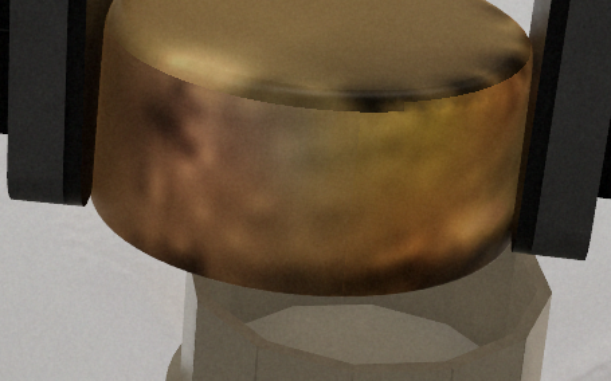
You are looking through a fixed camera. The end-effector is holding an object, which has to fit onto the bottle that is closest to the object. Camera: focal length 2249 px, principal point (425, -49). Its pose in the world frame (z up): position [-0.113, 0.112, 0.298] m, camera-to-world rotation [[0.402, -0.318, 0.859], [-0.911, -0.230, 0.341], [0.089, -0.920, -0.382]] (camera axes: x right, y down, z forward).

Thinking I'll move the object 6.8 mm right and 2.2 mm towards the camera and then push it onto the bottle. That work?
No. Tilt the object's top 5° towards the camera, pivoting on its bottom. Then make that move, and guide it straight on.
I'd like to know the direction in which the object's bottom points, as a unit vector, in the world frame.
[-0.09, -0.02, -1.00]
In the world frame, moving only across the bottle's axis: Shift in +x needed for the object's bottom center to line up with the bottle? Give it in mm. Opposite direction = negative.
0.7
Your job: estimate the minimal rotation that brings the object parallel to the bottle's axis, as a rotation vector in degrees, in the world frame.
[1, -5, 0]
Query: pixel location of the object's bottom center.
(304, 202)
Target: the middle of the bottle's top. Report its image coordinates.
(370, 271)
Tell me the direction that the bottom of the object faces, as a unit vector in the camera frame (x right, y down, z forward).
[-0.11, 0.95, 0.30]
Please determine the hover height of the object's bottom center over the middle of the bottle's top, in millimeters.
5.7
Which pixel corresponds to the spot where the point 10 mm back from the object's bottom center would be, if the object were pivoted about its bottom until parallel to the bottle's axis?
(311, 108)
